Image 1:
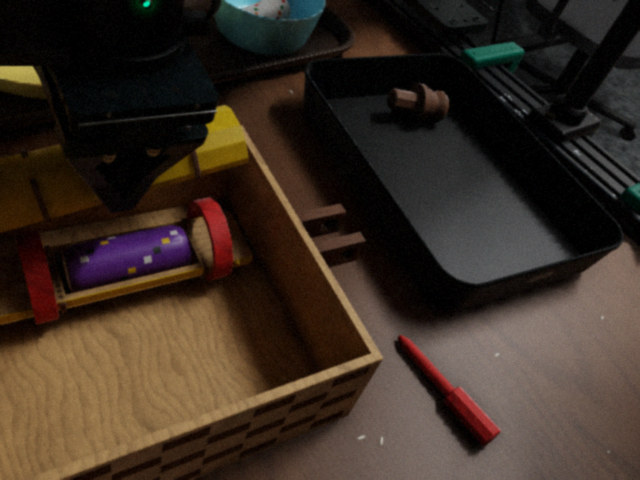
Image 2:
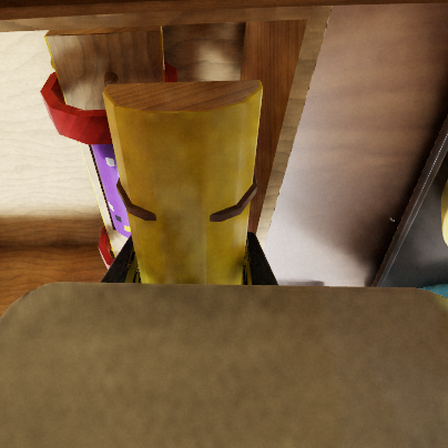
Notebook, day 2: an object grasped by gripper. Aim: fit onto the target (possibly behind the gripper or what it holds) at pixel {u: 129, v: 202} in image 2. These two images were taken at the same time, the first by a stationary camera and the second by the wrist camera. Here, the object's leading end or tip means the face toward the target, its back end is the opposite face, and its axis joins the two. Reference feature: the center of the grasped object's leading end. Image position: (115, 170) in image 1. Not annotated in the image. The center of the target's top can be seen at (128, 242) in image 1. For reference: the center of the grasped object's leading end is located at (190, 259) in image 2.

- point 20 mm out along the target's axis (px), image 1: (127, 220)
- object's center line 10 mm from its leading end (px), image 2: (189, 280)
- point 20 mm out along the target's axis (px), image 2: (125, 236)
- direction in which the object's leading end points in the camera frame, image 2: [0.08, -0.60, 0.80]
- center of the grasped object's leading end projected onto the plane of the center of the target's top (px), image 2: (187, 201)
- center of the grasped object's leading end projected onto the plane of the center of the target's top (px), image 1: (116, 208)
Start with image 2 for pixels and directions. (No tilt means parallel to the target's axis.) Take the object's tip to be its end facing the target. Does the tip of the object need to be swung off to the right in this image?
No.
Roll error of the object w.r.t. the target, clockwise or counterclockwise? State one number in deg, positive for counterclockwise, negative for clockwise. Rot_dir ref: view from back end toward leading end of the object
1
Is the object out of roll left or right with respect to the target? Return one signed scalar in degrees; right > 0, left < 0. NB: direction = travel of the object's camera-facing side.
-1
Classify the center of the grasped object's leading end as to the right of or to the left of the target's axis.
right
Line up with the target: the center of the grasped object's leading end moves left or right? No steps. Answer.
left
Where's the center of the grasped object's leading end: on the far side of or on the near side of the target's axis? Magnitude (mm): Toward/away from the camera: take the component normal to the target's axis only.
2 mm to the near side
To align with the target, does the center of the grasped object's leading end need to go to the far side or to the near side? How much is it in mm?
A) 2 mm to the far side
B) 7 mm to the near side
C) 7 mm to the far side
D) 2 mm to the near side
A
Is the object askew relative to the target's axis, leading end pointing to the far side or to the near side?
far side
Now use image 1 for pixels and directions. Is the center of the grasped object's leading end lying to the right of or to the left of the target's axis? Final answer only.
left
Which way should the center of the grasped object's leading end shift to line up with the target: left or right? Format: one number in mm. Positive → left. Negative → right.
-6
